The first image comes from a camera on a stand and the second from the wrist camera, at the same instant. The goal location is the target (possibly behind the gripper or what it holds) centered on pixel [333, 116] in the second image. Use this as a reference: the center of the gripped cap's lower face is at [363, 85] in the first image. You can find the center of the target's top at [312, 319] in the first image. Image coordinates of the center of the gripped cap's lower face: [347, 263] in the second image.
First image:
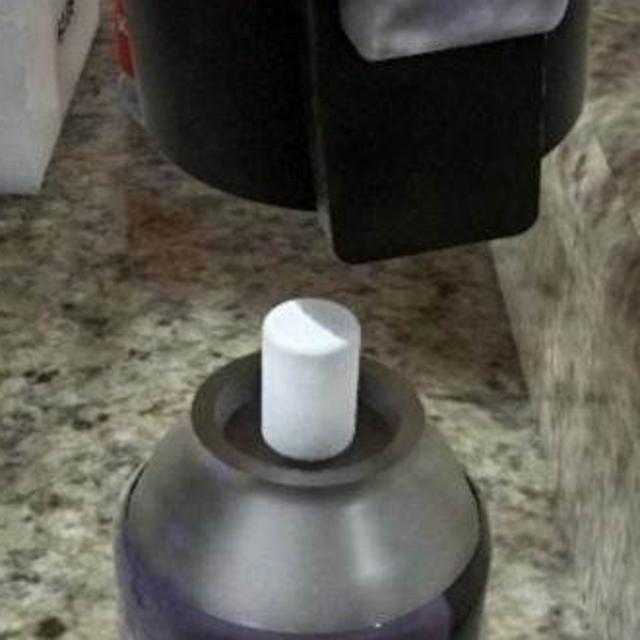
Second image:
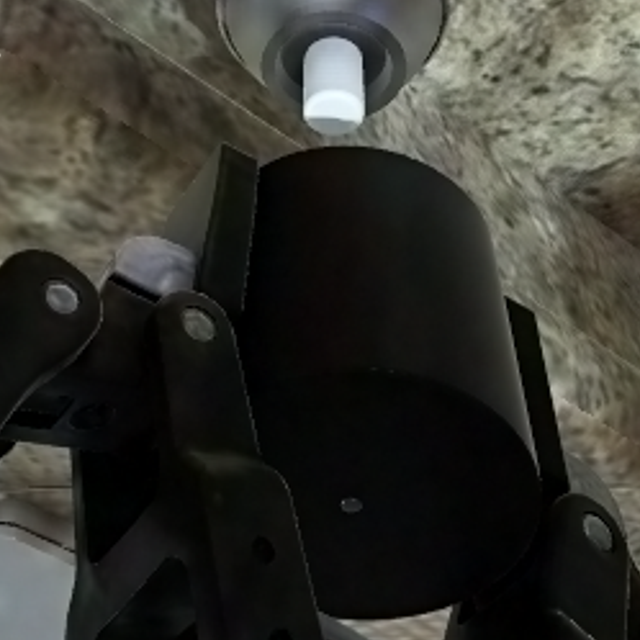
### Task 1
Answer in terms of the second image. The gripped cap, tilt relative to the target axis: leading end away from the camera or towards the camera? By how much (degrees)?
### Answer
Away, 9 deg

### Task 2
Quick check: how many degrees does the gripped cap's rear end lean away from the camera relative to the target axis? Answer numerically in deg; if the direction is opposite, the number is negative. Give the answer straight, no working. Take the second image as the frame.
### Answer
-9

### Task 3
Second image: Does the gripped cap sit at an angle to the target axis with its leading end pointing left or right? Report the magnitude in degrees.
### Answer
0 deg

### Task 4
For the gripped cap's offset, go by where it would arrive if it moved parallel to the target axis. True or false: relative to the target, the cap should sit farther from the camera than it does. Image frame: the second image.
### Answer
False

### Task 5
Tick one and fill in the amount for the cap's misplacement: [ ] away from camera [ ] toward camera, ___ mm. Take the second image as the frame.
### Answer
Away from camera, 9.7 mm

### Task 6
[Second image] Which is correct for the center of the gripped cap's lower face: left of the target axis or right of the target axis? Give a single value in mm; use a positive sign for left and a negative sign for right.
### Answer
-2.2

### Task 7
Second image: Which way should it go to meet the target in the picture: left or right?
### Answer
Left

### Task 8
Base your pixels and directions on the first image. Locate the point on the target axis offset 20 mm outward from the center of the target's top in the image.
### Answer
[317, 171]

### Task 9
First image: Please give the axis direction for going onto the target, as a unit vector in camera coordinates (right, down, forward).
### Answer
[-0.07, 0.80, 0.60]

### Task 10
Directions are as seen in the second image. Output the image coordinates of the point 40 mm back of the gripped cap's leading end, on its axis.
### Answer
[351, 463]

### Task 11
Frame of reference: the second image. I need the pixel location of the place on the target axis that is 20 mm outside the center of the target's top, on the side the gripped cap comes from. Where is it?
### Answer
[334, 195]

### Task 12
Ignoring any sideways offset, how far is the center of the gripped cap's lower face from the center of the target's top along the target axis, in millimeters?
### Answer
27.0 mm

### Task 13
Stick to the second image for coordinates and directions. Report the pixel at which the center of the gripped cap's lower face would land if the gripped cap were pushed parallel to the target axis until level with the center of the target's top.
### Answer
[345, 152]

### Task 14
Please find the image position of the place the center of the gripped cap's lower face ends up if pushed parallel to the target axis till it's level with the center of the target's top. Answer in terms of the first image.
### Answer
[353, 284]

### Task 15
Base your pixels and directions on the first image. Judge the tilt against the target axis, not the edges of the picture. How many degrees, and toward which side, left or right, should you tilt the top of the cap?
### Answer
6 degrees, right

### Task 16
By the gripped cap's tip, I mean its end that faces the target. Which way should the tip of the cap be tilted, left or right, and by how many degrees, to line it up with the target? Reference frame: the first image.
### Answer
Left, 6 degrees
